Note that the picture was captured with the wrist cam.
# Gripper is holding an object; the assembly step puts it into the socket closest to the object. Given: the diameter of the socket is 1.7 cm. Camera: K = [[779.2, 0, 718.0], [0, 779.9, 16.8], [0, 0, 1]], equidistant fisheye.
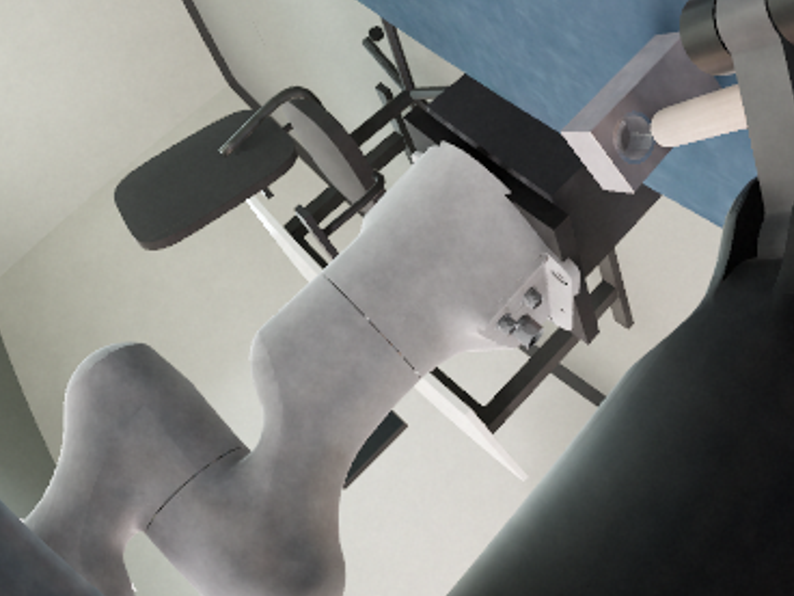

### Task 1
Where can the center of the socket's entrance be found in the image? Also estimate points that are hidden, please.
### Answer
(634, 137)

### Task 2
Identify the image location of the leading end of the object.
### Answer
(664, 128)

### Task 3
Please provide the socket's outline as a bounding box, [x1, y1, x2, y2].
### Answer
[616, 115, 652, 159]

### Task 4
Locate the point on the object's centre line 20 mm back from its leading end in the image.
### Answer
(696, 120)

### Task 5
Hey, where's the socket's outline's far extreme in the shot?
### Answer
(652, 137)

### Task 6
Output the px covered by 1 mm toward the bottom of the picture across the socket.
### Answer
2.6

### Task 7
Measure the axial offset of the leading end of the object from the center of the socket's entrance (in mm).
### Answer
11 mm

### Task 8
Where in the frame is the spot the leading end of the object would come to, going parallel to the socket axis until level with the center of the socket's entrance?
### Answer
(645, 128)

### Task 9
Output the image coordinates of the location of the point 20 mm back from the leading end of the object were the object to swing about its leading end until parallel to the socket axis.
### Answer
(699, 129)

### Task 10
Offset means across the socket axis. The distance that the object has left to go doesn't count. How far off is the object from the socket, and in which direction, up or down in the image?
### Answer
3 mm up

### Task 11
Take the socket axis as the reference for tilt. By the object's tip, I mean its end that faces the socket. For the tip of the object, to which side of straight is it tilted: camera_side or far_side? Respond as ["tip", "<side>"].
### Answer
["tip", "far_side"]

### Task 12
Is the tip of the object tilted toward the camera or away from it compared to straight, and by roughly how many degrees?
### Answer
Away from the camera, 3°

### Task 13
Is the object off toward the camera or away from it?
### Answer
away

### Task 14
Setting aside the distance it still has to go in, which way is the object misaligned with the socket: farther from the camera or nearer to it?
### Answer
Farther

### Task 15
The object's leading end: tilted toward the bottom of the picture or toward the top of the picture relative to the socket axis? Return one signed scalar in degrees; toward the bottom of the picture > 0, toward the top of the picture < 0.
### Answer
8

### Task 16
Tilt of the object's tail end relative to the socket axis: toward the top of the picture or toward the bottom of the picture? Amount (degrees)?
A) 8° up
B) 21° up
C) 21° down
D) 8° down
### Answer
A
